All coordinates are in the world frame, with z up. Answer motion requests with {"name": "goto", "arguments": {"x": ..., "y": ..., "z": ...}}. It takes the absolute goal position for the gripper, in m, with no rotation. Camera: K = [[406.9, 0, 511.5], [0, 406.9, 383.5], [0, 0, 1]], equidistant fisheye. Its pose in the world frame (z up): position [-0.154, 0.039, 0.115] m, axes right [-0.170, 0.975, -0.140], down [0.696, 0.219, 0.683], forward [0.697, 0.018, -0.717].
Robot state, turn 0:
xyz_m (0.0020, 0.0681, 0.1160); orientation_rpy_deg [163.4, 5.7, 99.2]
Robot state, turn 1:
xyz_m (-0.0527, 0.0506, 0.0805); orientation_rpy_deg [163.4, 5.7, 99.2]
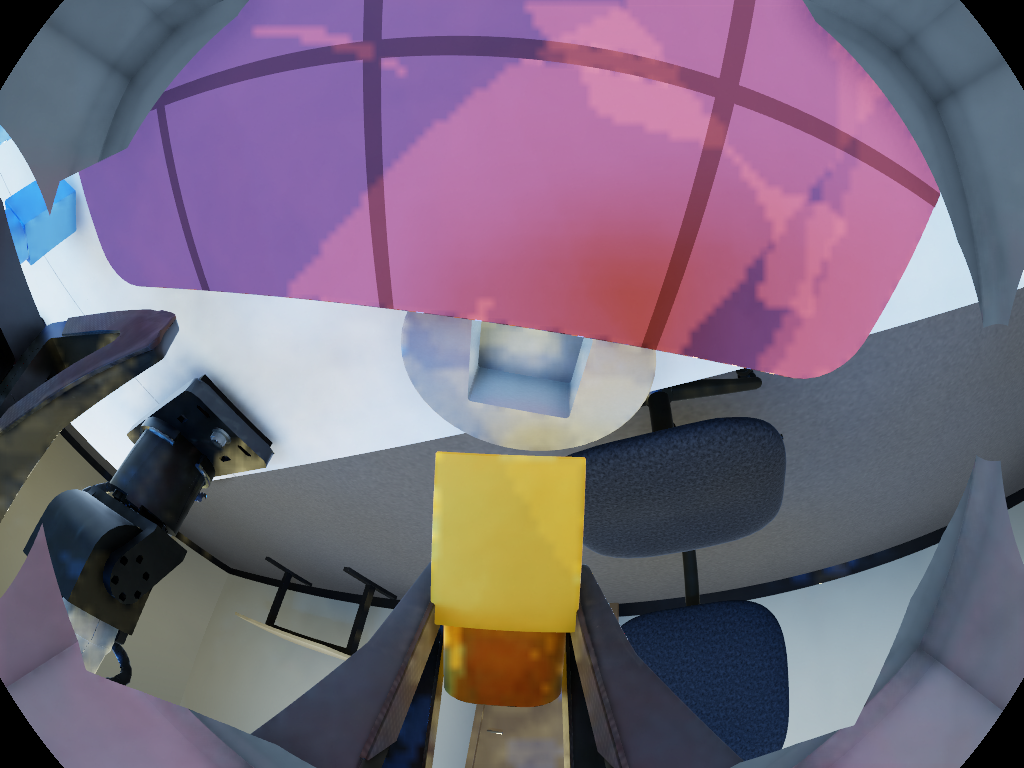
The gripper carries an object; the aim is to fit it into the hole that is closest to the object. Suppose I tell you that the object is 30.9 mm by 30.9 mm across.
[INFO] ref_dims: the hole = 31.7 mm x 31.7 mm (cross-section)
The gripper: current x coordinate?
-0.0527 m

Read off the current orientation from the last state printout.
[163.4, 5.7, 99.2]

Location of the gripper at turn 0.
(0.0020, 0.0681, 0.1160)
